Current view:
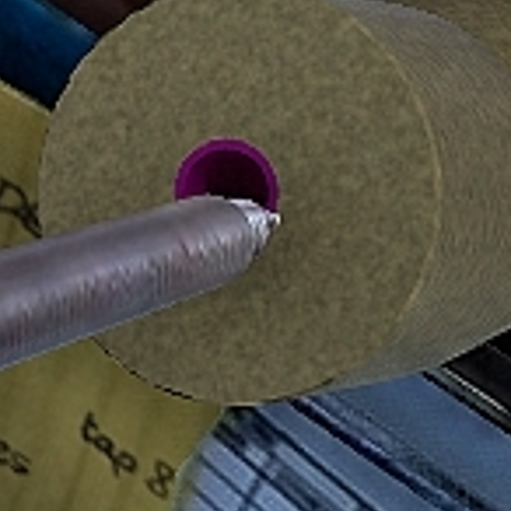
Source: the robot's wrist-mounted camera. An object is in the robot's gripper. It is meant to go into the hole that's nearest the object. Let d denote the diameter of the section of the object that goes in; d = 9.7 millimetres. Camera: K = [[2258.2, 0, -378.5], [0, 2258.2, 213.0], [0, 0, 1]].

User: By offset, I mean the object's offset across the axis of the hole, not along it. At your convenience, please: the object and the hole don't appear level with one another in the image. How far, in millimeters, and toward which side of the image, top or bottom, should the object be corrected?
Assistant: Toward the top, 3 mm
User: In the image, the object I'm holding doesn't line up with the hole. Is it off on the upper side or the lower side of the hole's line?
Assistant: lower
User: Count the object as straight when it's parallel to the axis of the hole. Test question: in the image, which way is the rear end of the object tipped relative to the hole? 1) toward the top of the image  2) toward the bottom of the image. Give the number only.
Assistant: 2
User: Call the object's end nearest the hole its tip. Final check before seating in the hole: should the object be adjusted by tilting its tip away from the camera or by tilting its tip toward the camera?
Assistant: It should be adjusted by tilting its tip 3° toward the camera.
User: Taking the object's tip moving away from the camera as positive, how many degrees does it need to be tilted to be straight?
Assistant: -3°
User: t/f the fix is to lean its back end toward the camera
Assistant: false
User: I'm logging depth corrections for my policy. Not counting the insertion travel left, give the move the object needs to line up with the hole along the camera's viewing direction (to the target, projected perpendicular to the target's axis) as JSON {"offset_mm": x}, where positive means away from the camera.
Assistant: {"offset_mm": 7}
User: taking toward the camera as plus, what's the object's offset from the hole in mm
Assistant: +7 mm
